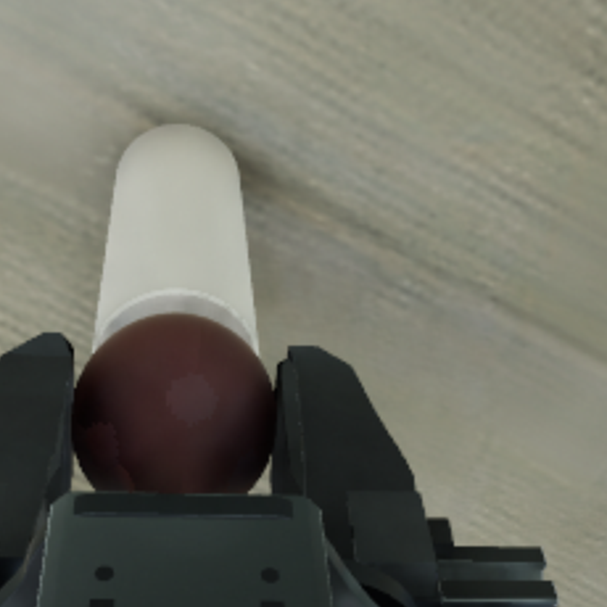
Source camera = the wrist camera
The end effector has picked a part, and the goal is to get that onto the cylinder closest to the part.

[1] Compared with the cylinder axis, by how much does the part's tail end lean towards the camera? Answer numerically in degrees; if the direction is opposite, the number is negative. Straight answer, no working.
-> 1
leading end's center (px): (175, 389)
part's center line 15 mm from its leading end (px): (174, 437)
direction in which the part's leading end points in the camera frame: [-0.07, -0.37, 0.93]
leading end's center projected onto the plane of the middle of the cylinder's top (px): (175, 352)
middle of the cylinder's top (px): (175, 369)
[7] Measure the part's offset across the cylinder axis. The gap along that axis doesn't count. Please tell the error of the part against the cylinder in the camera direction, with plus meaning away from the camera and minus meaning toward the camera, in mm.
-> -3.3 mm
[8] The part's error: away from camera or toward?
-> Toward the camera.
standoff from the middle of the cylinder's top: 12.5 mm
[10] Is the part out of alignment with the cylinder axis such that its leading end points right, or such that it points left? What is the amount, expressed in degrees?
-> 0°
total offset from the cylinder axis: 3.3 mm
